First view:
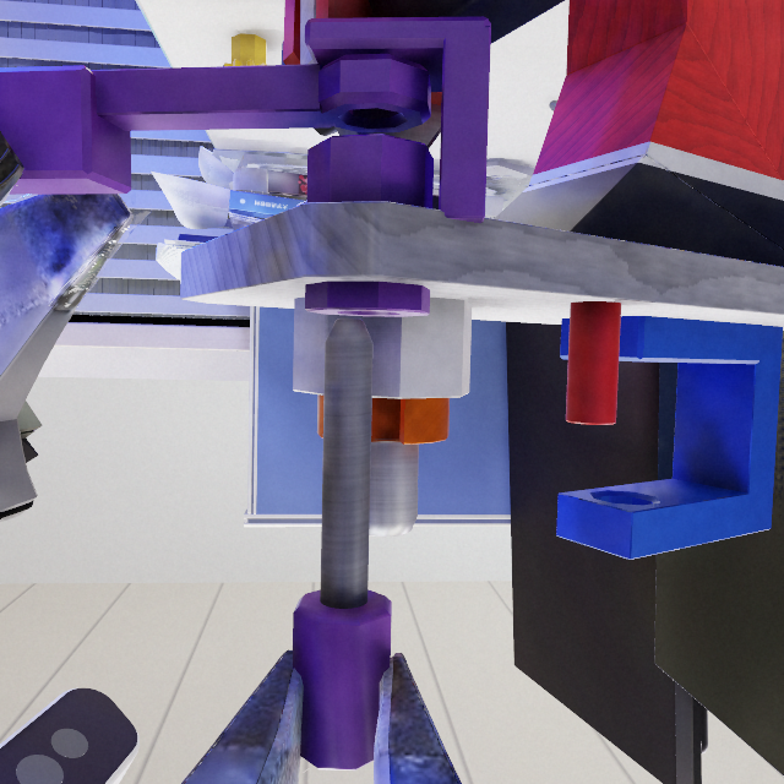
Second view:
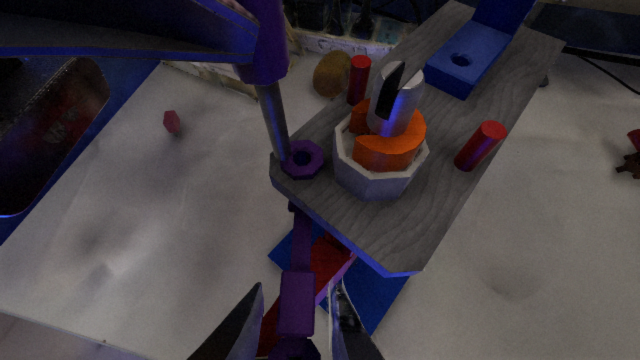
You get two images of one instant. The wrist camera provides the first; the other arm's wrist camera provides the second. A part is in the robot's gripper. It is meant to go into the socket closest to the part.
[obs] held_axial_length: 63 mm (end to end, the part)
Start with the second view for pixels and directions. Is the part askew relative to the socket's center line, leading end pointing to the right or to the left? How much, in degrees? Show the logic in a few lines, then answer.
Leading end at [284, 157]
50 mm back along its center line: [255, 39]
If it were straight, that would be at [260, 40]
The difference has a component of 4.1 px to the left
At about 4.15 px/mm, that's 4.1 / 4.15 = 1.0 mm
Its tail end leans asin(1.0 / 50) = 1° that way, so its leading end points to the right
So: right, 1°
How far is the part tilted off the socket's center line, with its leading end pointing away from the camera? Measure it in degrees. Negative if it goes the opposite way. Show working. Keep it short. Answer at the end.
Leading end at [284, 157]
50 mm back along its center line: [255, 39]
If it were straight, that would be at [260, 40]
The difference has a component of 1.2 px further from the camera
At about 2.42 px/mm, that's 1.2 / 2.42 = 0.5 mm
Its tail end leans asin(0.5 / 50) = 1° that way, so its leading end points nearer to the camera
So: -1
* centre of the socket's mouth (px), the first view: [368, 313]
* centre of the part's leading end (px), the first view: [349, 318]
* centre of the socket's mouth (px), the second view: [301, 156]
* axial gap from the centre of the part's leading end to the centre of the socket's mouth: 1.2 mm
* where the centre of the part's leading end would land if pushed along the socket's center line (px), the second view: [284, 159]
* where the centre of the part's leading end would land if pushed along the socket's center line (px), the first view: [349, 310]
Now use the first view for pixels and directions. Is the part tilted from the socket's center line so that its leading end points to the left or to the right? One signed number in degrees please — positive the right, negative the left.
0
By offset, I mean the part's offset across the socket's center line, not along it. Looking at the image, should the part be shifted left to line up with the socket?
No
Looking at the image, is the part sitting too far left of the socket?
Yes
